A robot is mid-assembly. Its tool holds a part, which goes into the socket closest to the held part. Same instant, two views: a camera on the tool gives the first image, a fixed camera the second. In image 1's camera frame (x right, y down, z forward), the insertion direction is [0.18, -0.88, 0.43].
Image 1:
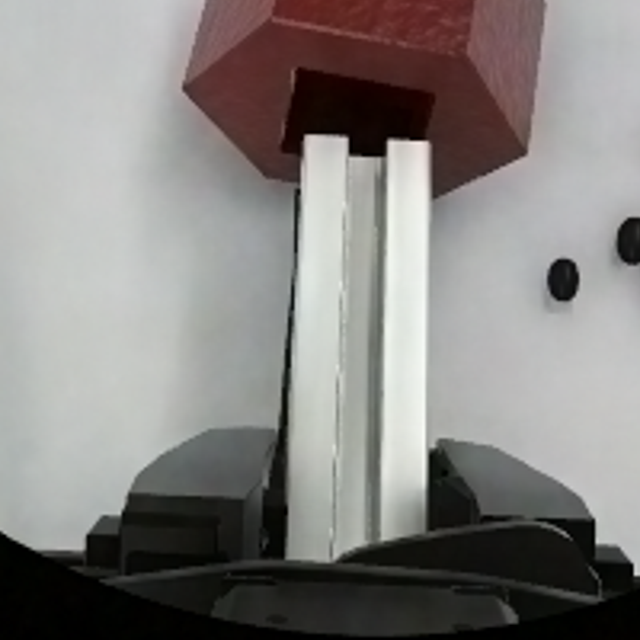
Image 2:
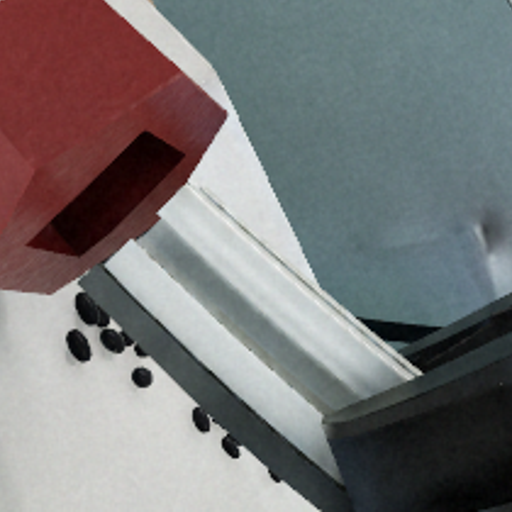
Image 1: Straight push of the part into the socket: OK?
Not yet. Swing the part's rear end 8° left, pivoting on its leading end. Move the part 2.4 mm left. Then guide it straight in.
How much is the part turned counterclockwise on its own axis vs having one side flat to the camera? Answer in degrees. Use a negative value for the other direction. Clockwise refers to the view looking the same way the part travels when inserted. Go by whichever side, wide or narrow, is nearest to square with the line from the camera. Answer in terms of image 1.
-3
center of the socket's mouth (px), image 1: x=353, y=124
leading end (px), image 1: x=359, y=170
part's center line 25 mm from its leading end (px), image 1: x=354, y=312
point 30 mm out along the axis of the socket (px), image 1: x=321, y=287
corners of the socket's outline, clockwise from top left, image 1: x=285, y=64, x=437, y=93, x=413, y=177, x=279, y=152
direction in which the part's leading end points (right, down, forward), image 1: [0.04, -0.90, 0.42]
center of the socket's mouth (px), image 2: x=111, y=199
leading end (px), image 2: x=144, y=232
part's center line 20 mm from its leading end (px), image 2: x=226, y=310
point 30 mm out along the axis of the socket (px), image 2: x=228, y=316
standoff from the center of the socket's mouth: 8.2 mm
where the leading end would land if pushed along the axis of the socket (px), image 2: x=115, y=201
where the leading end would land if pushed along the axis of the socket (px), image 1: x=367, y=128
